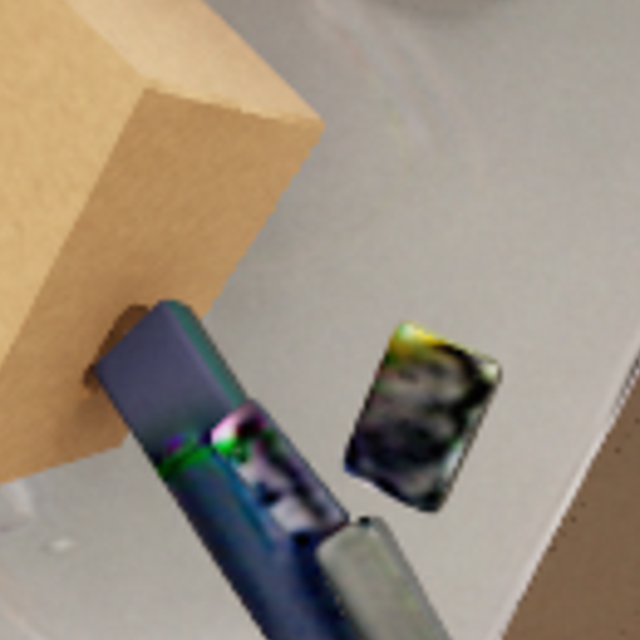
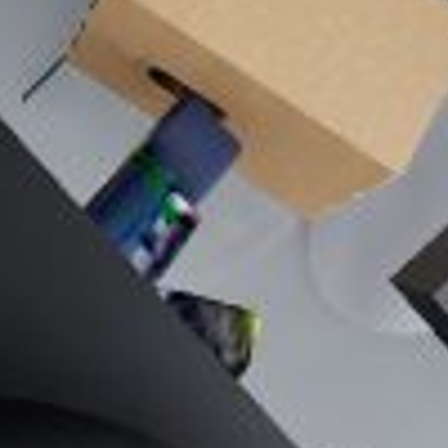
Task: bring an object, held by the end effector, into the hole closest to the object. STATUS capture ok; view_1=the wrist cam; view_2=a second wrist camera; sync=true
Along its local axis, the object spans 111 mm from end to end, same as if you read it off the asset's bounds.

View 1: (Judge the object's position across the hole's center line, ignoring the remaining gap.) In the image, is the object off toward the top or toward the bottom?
Top

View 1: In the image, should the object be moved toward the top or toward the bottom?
Bottom

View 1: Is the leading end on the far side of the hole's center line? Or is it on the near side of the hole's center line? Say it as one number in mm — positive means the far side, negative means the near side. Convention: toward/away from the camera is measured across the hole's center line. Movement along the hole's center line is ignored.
-5.1

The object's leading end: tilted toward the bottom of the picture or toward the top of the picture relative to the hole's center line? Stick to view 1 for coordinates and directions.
Up

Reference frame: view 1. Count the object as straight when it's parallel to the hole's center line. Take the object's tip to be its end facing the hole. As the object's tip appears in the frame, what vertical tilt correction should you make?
Tip tilted down

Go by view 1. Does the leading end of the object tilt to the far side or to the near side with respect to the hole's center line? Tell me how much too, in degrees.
Far side, 3 degrees
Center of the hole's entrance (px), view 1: [111, 352]
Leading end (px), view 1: [136, 331]
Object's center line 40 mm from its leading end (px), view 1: [315, 616]
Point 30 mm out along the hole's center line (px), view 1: [285, 522]
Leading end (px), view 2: [214, 122]
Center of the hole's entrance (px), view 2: [188, 95]
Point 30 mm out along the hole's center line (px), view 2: [98, 240]
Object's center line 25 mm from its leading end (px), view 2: [124, 222]
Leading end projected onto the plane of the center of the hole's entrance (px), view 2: [221, 110]
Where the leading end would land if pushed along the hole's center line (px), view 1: [121, 316]
